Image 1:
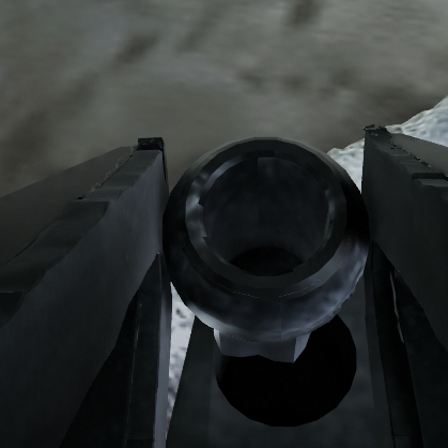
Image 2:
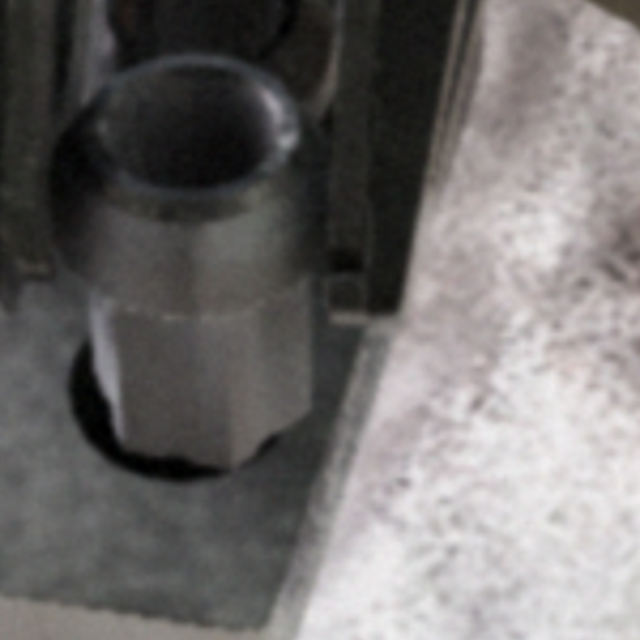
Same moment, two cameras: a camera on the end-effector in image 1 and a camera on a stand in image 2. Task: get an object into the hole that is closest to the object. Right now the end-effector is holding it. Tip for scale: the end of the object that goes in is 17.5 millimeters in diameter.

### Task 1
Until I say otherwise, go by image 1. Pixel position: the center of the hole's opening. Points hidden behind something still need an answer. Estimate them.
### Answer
[285, 357]

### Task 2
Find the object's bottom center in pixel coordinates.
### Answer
[265, 301]

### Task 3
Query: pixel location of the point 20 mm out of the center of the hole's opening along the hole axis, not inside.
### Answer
[287, 281]

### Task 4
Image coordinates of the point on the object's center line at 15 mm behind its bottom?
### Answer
[265, 258]

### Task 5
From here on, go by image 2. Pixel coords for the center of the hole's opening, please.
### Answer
[183, 385]

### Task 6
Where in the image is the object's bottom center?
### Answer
[202, 393]

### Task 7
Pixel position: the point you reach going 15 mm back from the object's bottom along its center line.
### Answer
[196, 256]

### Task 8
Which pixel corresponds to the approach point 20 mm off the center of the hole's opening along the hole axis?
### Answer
[169, 240]

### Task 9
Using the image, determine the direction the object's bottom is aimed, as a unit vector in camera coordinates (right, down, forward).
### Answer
[0.07, 0.74, 0.67]

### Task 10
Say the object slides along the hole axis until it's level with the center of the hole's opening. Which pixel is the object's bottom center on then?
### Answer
[206, 437]

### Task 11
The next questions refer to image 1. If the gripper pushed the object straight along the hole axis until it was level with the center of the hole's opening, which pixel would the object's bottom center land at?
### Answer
[265, 324]

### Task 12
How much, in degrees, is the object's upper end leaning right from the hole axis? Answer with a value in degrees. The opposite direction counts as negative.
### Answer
1

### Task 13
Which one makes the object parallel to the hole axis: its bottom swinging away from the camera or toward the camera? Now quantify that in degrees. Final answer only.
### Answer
10° toward

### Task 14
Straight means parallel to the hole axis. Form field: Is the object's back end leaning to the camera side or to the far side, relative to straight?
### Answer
The back end leans 10° to the camera side.

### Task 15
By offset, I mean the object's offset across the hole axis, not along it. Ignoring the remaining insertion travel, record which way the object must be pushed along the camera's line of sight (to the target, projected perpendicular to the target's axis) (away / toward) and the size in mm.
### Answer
Toward, 4.7 mm

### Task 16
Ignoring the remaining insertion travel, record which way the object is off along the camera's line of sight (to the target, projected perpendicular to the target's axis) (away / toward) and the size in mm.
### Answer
Away, 4.7 mm
